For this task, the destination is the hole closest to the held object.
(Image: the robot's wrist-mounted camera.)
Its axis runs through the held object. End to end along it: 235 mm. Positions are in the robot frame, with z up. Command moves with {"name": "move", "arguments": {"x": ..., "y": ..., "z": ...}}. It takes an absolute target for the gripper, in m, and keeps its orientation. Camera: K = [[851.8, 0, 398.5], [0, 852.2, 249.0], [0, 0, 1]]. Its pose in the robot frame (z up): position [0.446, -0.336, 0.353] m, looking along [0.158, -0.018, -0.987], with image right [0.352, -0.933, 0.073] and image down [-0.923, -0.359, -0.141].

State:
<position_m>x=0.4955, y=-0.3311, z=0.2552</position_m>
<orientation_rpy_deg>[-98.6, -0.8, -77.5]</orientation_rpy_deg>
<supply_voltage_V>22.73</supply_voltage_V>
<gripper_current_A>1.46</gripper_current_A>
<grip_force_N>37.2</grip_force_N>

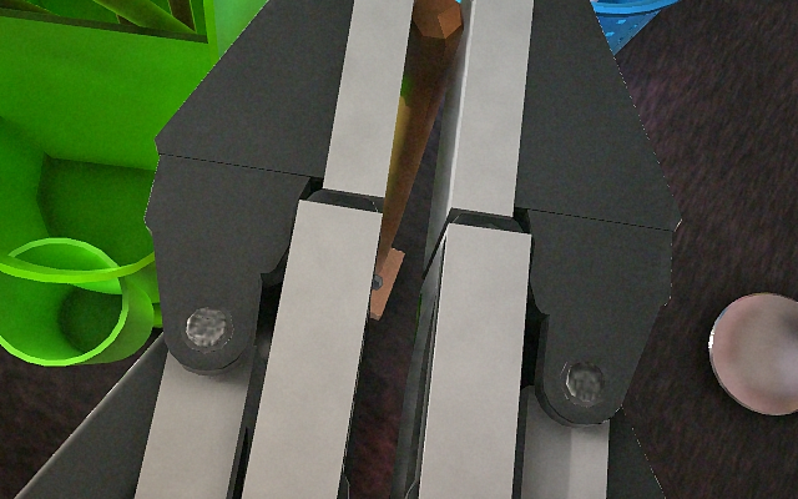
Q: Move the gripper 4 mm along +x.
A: {"name": "move", "arguments": {"x": 0.4995, "y": -0.3311, "z": 0.2552}}
